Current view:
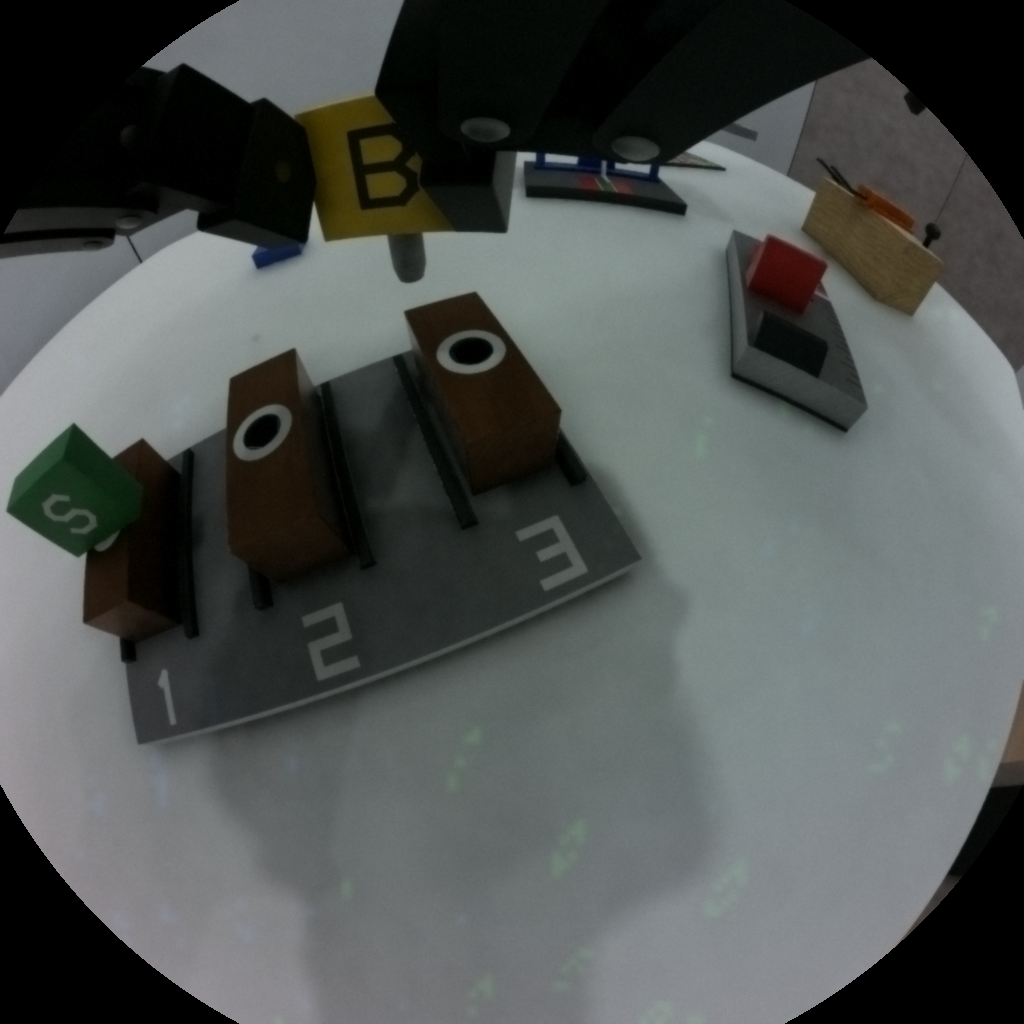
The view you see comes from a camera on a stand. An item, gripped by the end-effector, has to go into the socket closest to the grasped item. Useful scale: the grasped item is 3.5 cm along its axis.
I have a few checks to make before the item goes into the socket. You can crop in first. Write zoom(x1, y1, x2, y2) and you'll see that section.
zoom(260, 90, 600, 430)
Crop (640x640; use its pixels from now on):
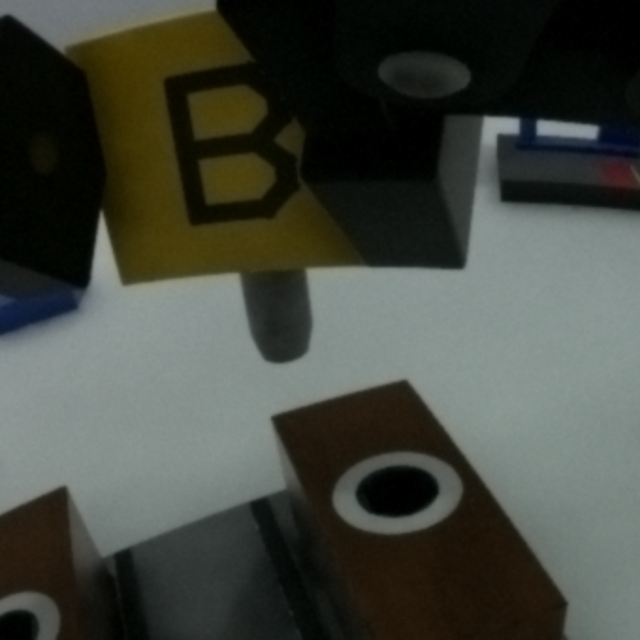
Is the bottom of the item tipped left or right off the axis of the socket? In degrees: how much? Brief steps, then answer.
Bottom at (285, 354)
30 mm back along its center line: (243, 57)
If it were straight, that would be at (238, 59)
The difference has a component of 5.0 px right
At about 13.01 px/mm, that's 5.0 / 13.01 = 0.4 mm
Its top leans asin(0.4 / 30) = 1° that way, so its bottom points left
Final answer: 1° left
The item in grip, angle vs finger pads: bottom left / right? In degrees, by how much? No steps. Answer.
1° right
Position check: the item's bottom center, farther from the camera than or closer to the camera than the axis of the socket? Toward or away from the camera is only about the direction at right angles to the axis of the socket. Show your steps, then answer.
Bottom at (285, 354), socket at (397, 490)
Gap along the axis ≈ 16.5 mm
Pushed straight in, it lands at (309, 479)
Its miss has a component of 24.8 px farther from the camera
Scale that way ≈ 5.56 px/mm
Offset = 24.8 / 5.56 = 4.5 mm
Final answer: Farther
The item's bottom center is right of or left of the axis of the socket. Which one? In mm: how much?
9.3 mm left
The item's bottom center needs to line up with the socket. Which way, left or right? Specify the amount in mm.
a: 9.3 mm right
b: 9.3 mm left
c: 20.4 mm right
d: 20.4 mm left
a
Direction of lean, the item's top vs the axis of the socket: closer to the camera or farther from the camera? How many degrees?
1° farther
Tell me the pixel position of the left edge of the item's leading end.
(259, 358)
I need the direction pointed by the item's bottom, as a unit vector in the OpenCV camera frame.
[-0.01, 0.47, 0.88]
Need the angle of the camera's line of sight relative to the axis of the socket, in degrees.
50
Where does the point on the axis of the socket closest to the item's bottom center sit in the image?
(385, 360)
